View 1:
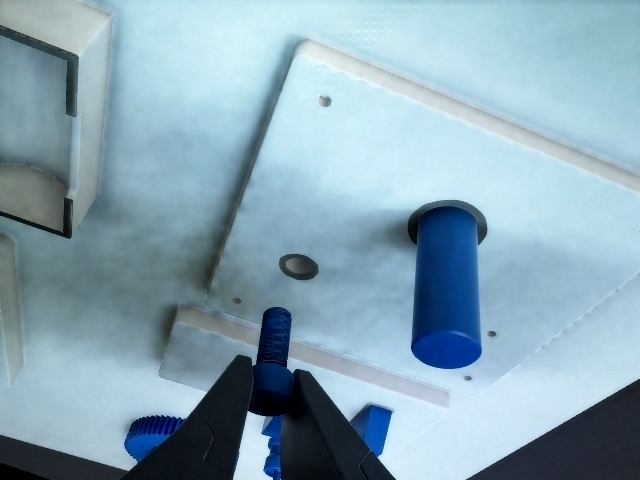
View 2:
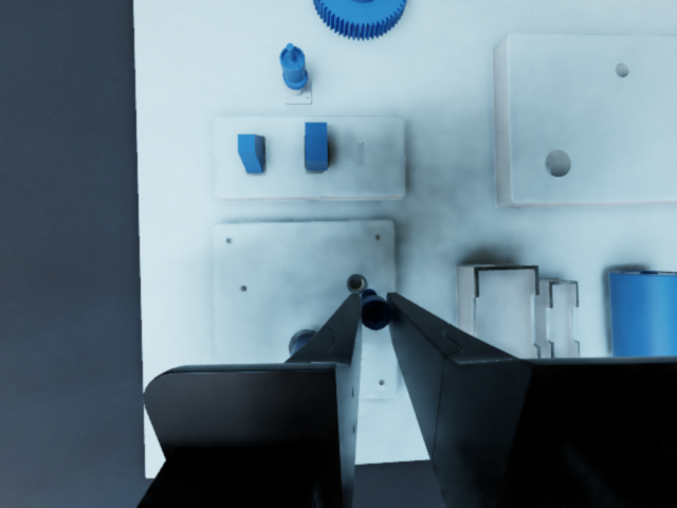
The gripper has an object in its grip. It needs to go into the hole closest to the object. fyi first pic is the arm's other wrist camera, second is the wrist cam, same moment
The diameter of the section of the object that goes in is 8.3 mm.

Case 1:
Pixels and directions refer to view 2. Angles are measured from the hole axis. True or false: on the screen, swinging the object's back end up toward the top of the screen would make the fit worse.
False
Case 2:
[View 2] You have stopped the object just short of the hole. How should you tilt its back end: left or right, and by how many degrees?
Right, 4°
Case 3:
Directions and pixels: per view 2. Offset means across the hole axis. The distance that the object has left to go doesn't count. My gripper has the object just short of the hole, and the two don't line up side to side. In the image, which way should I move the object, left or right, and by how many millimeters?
Left, 3.4 mm
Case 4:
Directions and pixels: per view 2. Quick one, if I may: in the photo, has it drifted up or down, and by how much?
Down, 3.4 mm
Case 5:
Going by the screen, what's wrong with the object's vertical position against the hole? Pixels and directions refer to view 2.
It's low
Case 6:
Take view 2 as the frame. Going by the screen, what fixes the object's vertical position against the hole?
Bring it higher
